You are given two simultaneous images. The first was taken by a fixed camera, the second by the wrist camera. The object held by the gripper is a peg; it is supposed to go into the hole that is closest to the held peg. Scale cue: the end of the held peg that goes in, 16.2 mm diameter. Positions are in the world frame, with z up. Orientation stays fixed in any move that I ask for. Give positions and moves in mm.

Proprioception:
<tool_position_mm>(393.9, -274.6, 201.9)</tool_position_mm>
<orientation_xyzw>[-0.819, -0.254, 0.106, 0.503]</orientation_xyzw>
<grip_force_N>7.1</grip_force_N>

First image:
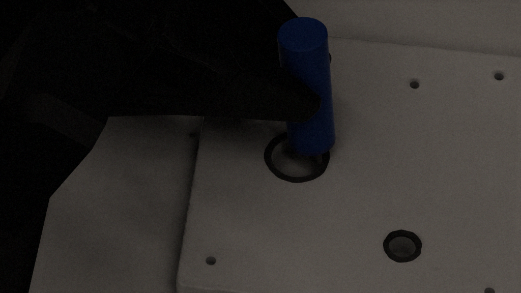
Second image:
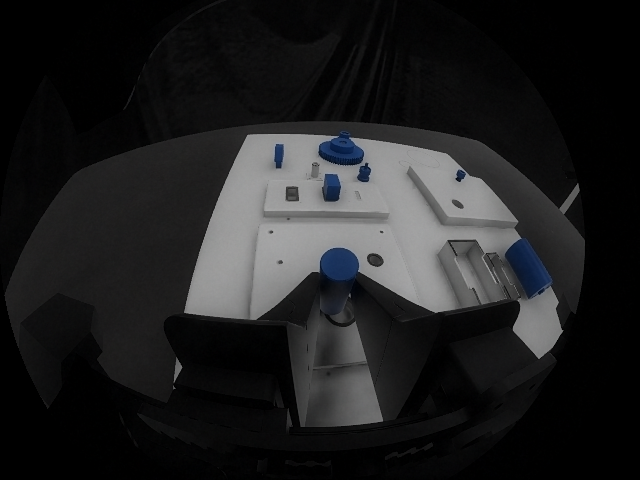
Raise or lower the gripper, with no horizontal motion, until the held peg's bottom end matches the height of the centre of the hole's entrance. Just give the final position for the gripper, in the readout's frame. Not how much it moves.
(393.9, -274.6, 199.4)
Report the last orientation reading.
[-0.819, -0.254, 0.106, 0.503]
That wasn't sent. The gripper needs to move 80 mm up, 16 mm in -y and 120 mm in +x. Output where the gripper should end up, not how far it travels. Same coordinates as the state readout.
(513.9, -290.6, 281.9)
